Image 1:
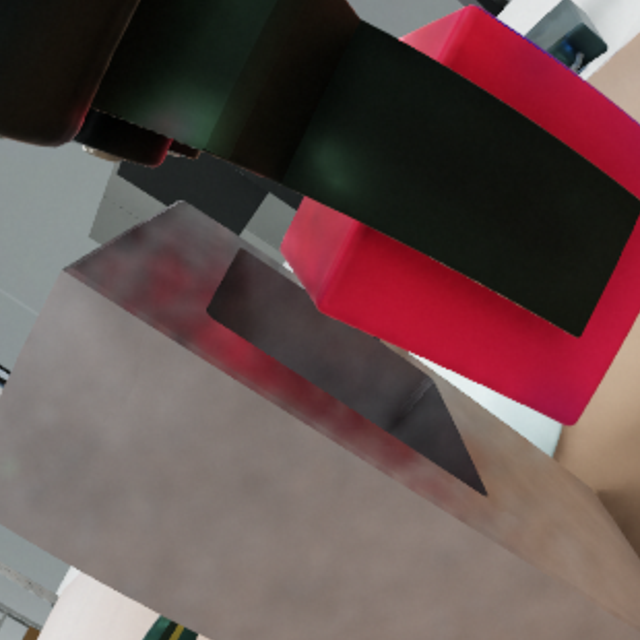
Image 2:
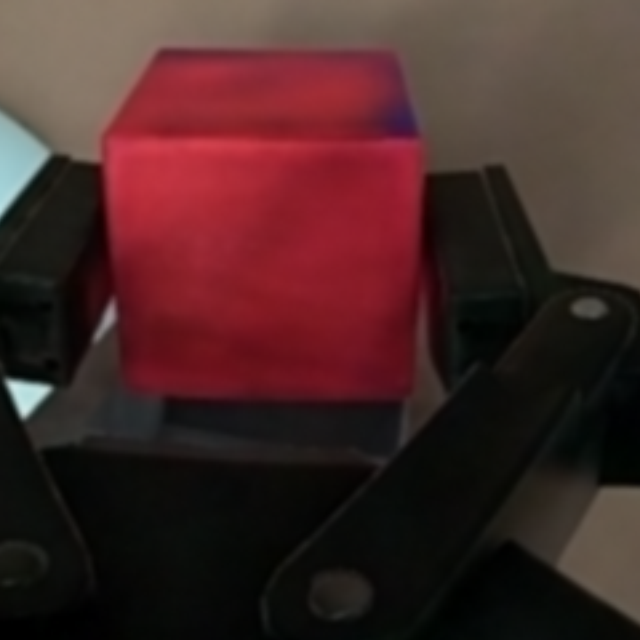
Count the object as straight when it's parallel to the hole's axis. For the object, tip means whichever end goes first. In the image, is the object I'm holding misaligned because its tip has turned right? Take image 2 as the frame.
Yes
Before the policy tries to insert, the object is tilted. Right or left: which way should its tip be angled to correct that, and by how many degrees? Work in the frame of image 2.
Left, 6 degrees
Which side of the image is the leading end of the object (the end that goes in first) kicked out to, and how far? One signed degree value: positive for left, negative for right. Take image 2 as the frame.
-6°
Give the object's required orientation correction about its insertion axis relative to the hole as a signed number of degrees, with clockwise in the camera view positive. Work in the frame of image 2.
7°
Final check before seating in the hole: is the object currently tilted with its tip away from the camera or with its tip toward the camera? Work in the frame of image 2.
It is tilted with its tip 9° away from the camera.
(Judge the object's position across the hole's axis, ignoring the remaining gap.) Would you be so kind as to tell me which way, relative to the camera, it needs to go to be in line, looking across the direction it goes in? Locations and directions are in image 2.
Toward the camera
